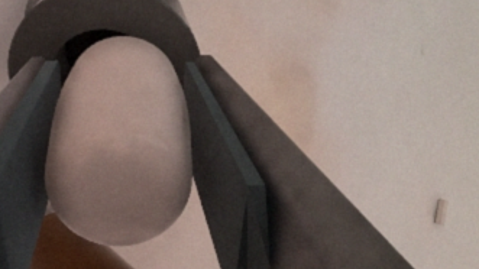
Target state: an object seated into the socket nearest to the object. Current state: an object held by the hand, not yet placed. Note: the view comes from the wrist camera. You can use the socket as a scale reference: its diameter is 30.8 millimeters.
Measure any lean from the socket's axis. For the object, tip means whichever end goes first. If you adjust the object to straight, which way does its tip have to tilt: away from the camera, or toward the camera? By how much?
Toward the camera, 7 degrees
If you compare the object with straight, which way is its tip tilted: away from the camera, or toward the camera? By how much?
Away from the camera, 7 degrees
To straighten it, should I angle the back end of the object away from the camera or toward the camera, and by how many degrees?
Away from the camera, 7 degrees
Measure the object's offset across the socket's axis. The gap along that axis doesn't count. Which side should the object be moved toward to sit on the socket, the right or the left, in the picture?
left
